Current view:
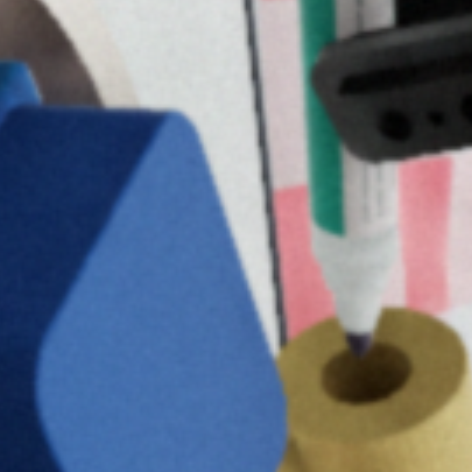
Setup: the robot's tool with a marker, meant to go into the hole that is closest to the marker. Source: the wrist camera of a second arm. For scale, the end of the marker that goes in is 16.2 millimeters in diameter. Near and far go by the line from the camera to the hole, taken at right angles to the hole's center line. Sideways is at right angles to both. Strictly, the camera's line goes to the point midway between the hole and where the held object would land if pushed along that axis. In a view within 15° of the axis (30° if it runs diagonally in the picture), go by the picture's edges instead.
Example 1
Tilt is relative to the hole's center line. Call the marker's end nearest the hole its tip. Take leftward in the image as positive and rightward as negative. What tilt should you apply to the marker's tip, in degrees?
-12°
